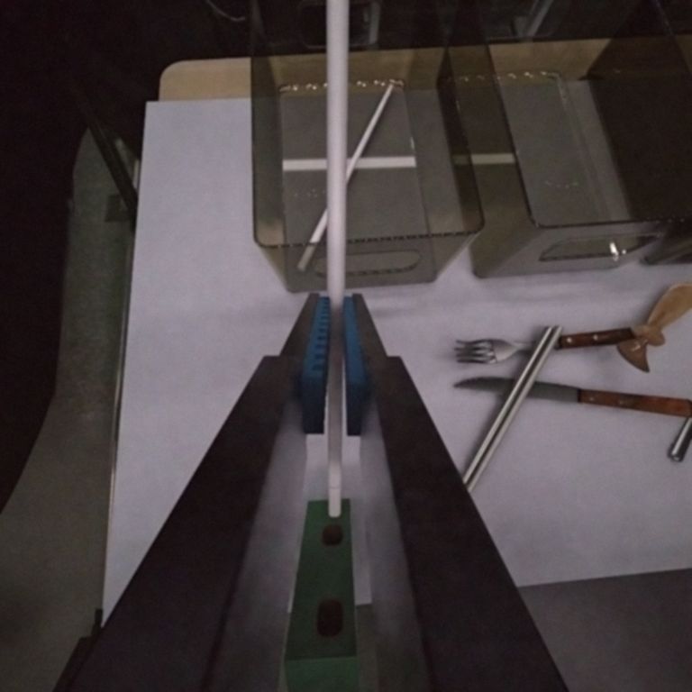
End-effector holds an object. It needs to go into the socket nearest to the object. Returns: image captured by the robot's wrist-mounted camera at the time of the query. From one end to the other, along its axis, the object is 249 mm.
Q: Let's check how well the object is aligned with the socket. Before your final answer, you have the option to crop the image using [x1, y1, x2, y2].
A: [280, 450, 390, 560]
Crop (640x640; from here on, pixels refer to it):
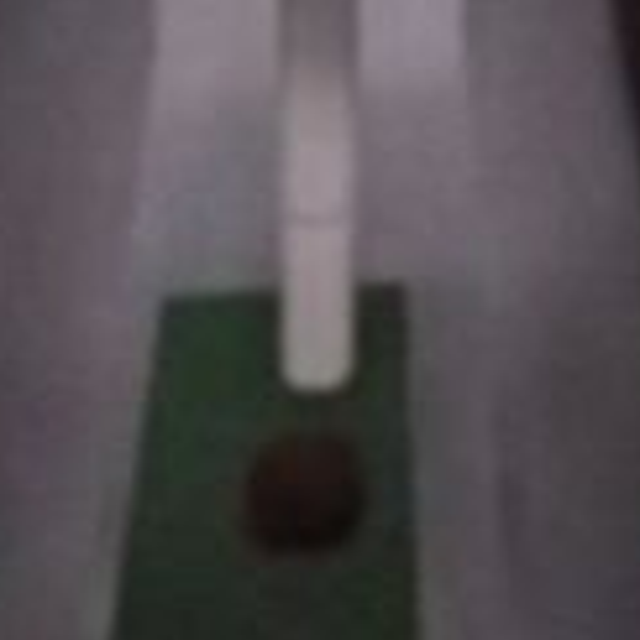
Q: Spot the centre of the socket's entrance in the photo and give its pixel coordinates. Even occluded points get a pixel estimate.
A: x=305, y=492
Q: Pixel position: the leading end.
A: x=316, y=355
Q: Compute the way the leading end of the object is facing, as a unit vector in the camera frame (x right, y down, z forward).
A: [-0.02, 0.91, 0.42]
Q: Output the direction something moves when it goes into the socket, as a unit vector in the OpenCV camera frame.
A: [0.05, 0.97, 0.24]
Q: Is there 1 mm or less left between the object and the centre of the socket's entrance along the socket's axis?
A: No
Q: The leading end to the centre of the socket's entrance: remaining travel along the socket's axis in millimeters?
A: 16 mm
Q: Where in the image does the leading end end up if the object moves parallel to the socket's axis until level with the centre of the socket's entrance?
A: x=326, y=475
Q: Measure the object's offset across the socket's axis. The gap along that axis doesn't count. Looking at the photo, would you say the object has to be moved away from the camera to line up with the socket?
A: No
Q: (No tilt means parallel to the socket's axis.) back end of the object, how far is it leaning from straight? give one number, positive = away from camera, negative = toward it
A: -11°
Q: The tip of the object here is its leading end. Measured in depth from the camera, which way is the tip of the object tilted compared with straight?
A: Away from the camera
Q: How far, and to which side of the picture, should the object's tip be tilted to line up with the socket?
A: 3° to the right
